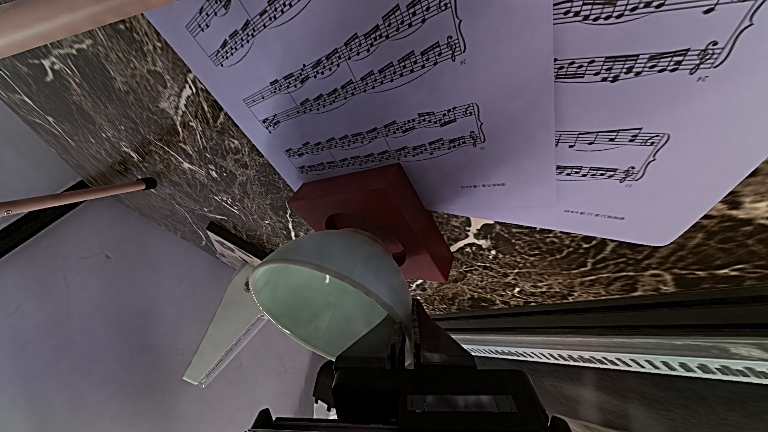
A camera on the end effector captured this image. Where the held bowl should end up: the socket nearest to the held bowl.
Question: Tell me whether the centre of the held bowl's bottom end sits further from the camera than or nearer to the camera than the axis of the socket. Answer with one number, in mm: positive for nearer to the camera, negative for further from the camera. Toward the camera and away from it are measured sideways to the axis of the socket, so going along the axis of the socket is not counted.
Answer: -1.0
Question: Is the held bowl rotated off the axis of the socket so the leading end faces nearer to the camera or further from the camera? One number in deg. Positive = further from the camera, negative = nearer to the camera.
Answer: 12
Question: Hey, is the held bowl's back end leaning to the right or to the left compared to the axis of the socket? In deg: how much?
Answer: 1° right
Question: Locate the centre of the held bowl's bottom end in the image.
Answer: (361, 253)
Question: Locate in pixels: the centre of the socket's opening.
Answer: (364, 243)
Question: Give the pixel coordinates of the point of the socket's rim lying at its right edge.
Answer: (403, 264)
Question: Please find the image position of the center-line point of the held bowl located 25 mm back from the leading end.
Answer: (348, 278)
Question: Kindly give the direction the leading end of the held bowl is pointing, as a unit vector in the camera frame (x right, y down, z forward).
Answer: [0.30, -0.62, 0.72]
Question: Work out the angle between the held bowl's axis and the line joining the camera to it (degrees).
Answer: 54
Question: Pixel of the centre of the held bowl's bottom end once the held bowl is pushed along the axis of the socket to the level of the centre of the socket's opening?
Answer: (365, 244)
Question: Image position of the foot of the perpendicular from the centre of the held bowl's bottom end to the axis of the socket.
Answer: (359, 252)
